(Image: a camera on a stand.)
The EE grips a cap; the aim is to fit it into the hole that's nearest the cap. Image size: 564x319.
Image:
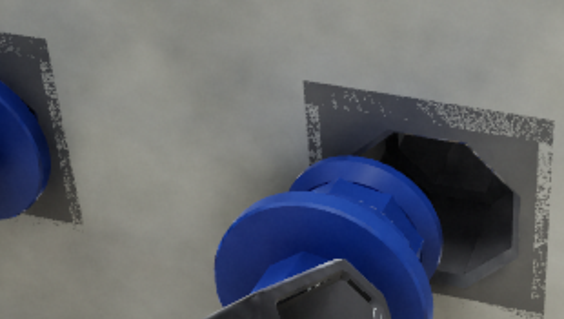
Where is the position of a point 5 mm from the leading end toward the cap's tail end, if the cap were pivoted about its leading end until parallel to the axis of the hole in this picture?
(355, 247)
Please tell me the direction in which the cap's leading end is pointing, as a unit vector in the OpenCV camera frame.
[0.30, -0.47, 0.83]
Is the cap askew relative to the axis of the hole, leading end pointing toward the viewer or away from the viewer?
Away
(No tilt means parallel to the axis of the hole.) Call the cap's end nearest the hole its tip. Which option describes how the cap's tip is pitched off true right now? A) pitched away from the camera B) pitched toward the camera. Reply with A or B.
A
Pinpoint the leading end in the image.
(369, 218)
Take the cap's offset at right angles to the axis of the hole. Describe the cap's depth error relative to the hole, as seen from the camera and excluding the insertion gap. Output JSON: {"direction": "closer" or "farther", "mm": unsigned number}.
{"direction": "farther", "mm": 2.3}
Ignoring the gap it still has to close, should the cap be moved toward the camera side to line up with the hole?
Yes
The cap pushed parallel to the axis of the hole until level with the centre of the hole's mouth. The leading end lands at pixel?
(376, 204)
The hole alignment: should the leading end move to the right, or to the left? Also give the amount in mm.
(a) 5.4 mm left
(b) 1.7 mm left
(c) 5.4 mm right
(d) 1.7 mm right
c
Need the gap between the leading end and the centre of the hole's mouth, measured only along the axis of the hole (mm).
2.5
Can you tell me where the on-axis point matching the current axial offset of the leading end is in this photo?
(421, 225)
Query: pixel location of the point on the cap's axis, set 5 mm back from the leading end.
(353, 243)
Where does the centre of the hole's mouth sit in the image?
(427, 211)
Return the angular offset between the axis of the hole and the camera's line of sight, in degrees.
43
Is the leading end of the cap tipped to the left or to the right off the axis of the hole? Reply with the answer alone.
Right
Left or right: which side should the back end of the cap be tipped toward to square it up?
Right
